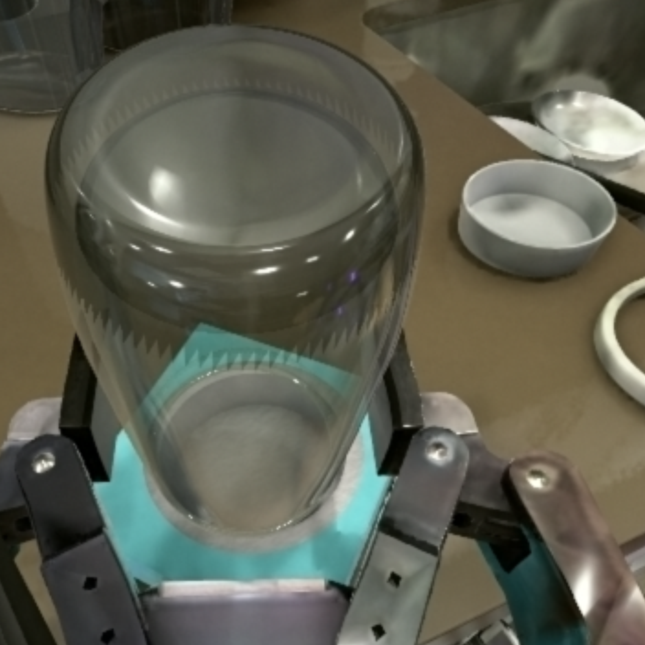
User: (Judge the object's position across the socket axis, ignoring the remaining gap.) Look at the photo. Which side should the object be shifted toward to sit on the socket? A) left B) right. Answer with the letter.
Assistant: B
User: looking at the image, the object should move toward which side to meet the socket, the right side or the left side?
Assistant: the right side
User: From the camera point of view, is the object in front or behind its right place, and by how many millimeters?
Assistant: In front, 10.7 mm
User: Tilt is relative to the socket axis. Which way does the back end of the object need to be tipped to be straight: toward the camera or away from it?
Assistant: The back end needs to be tipped away from the camera.
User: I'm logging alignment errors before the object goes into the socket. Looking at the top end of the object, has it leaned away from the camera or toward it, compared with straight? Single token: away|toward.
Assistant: toward
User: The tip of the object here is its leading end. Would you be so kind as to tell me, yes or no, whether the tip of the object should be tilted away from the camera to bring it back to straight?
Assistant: No
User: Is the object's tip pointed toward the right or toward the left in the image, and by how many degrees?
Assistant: Toward the left, 2.8°
